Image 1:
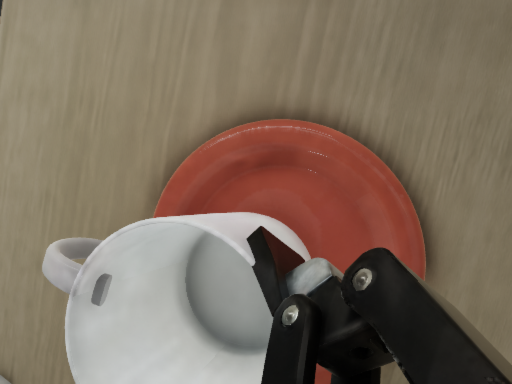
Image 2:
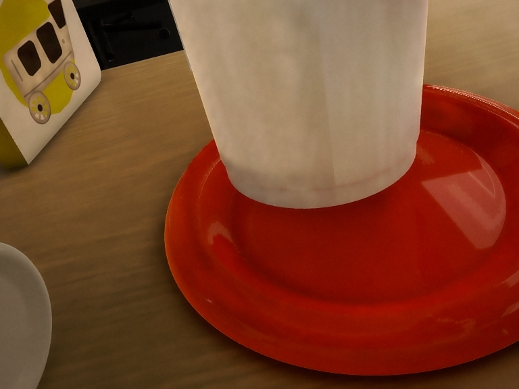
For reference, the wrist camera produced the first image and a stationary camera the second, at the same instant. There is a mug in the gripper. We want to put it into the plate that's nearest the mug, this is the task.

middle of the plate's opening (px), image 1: (276,262)
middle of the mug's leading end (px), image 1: (249,280)
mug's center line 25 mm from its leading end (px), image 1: (233,292)
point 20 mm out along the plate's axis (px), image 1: (269,272)
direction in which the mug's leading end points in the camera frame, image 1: [0.27, -0.03, 0.96]
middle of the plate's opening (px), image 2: (358,174)
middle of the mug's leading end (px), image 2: (318,153)
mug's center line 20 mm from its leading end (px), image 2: (311,100)
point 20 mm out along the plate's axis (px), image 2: (354,124)
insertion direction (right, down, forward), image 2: [0.18, 0.76, 0.62]
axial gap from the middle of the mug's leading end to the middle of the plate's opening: 5 mm
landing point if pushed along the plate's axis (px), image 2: (320,165)
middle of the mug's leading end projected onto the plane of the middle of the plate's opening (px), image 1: (251,277)

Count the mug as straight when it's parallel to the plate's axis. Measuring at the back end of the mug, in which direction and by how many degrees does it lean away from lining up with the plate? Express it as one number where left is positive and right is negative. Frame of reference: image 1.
+4°

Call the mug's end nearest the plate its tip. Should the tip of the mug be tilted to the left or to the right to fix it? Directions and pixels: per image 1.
The tip should be tilted to the left.

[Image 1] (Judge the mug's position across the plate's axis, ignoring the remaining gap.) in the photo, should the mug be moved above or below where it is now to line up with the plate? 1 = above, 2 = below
1

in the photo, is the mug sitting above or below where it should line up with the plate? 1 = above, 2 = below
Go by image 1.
2

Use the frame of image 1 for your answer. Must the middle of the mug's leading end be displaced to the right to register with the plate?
yes

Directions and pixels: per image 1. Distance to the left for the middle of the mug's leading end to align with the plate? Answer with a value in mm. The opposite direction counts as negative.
-12

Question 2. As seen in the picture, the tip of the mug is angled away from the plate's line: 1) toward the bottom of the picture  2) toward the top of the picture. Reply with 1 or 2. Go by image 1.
1

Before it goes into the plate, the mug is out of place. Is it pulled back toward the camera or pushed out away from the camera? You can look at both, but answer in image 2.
Pushed out

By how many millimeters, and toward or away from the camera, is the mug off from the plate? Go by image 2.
7 mm away from the camera.
